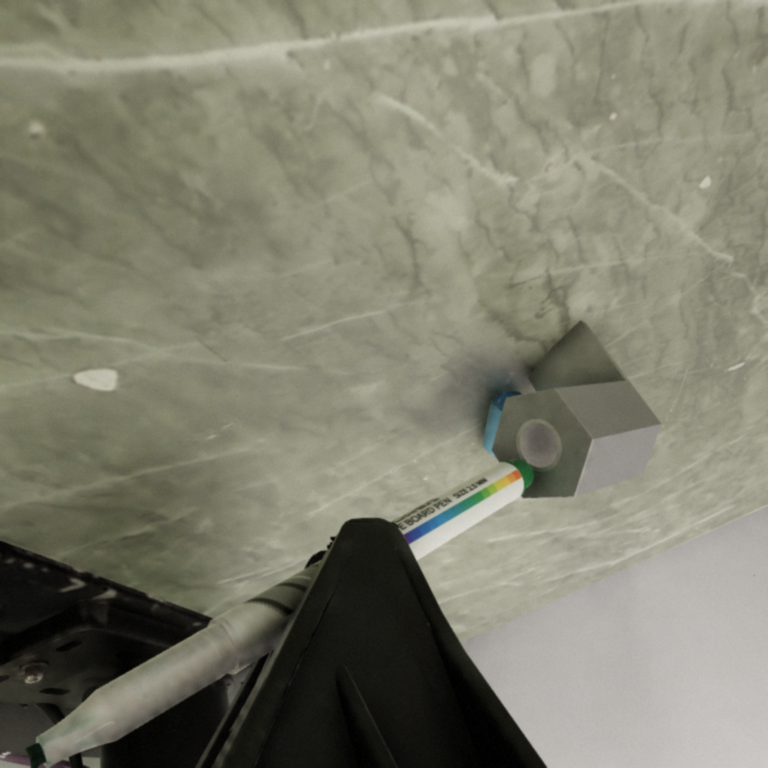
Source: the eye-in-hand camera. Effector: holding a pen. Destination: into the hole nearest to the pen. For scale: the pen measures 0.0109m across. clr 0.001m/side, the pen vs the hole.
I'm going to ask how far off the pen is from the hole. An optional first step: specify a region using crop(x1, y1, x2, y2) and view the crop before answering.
crop(400, 400, 570, 570)
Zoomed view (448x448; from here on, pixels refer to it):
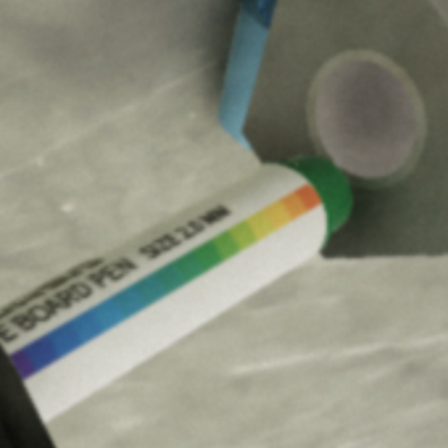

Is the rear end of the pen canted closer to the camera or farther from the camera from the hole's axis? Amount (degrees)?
closer, 2 degrees

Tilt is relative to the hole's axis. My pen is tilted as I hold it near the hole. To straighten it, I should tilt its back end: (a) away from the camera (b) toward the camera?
a

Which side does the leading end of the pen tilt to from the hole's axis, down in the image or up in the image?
up

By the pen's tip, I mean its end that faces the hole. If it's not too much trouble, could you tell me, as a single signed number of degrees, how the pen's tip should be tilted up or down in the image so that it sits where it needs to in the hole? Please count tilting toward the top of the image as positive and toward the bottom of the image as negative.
-9°

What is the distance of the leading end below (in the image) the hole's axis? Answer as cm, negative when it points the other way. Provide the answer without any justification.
0.64

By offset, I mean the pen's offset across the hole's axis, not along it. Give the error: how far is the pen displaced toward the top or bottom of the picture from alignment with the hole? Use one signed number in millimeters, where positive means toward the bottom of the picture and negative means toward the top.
+6.4 mm

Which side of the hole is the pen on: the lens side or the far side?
the far side

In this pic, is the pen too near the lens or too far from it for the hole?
Too far
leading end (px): (318,191)
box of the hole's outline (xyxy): [315, 60, 416, 178]
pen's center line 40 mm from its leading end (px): (93,322)
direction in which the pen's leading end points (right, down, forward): [0.68, -0.20, 0.70]
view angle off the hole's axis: 35 degrees
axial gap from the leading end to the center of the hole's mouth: 0.19 cm
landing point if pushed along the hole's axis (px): (328,188)
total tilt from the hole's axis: 9 degrees
